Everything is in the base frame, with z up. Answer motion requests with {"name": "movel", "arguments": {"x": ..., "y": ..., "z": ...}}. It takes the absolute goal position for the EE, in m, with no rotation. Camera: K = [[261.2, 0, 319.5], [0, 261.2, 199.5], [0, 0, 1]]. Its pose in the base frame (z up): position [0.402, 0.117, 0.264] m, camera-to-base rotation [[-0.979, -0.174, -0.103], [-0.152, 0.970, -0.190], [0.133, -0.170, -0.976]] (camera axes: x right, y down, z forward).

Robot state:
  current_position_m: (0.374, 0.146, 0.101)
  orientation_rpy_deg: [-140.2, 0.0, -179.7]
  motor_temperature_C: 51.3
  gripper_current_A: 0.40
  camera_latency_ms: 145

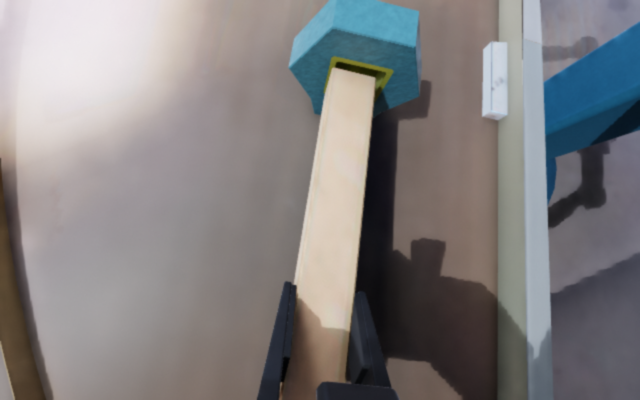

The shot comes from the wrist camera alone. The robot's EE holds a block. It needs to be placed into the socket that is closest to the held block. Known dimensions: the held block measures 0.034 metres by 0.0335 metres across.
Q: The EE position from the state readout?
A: (0.374, 0.146, 0.101)
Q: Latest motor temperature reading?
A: 51.3 C
